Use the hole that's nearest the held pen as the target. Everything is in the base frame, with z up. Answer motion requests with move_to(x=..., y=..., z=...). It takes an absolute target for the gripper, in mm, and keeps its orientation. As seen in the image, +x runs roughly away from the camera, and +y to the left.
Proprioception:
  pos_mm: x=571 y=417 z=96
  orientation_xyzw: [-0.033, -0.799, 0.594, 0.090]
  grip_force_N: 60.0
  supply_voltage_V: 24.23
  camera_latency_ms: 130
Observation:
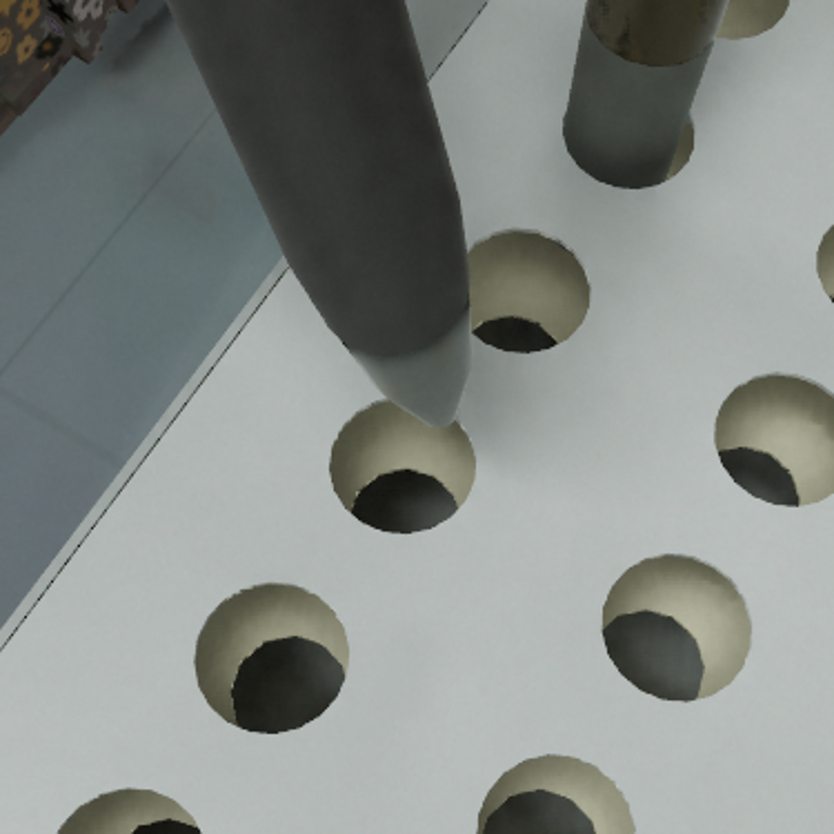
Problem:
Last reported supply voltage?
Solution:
24.23 V
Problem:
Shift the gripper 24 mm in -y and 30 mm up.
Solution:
move_to(x=571, y=393, z=126)
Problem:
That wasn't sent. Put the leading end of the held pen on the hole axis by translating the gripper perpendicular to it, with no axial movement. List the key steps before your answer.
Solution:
Now at x=571 y=417 z=96
Move by x=0 y=3 z=0
x: 571 + 0 = 571
y: 417 + 3 = 420
z: 96 + 0 = 96
Answer: move_to(x=571, y=420, z=96)
